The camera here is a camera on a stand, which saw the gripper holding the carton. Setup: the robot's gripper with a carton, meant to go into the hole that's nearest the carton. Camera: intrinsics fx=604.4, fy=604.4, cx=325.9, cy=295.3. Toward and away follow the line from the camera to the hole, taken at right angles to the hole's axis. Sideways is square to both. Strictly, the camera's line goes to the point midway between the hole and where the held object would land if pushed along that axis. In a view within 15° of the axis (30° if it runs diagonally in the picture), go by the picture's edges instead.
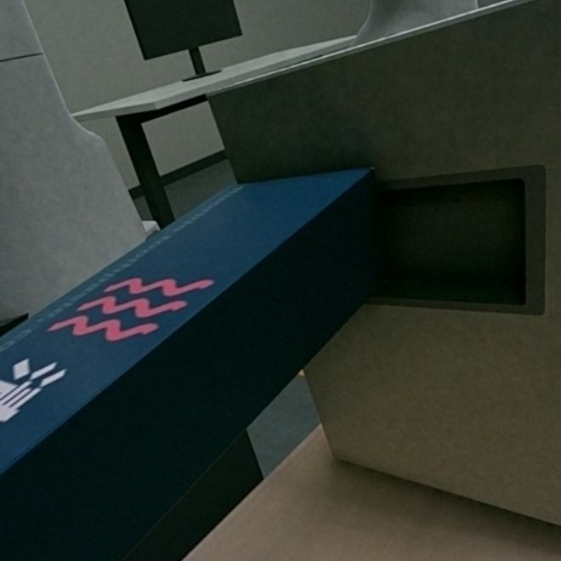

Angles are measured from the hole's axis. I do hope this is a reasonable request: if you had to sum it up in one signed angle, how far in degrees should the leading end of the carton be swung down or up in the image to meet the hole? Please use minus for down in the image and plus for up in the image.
-5°
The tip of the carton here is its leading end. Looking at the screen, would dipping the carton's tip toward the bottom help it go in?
Yes
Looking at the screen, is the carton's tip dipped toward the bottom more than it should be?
No
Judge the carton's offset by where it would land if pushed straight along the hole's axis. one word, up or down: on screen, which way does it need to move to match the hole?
down
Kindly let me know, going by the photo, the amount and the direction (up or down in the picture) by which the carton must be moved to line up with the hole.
Down, 20 mm
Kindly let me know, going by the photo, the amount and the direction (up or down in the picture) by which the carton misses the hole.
Up, 20 mm
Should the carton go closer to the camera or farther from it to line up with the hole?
Closer
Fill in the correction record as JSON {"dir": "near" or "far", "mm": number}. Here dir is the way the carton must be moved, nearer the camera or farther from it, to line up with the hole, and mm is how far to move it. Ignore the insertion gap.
{"dir": "near", "mm": 25}
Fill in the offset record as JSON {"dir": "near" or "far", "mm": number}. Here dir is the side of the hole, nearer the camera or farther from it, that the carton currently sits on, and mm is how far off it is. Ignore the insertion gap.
{"dir": "far", "mm": 25}
